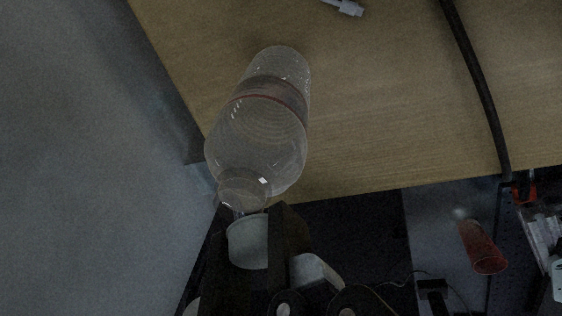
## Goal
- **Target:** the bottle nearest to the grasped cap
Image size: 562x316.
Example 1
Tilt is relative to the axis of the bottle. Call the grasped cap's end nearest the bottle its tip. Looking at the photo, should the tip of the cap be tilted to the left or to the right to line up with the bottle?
To the right.
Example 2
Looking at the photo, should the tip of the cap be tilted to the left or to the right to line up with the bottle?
To the right.
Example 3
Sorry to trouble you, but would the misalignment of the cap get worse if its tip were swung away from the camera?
No
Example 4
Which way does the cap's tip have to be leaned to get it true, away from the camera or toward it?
Away
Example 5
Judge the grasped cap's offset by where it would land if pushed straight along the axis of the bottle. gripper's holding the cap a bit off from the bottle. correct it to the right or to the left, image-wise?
to the left
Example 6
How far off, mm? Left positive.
-12 mm
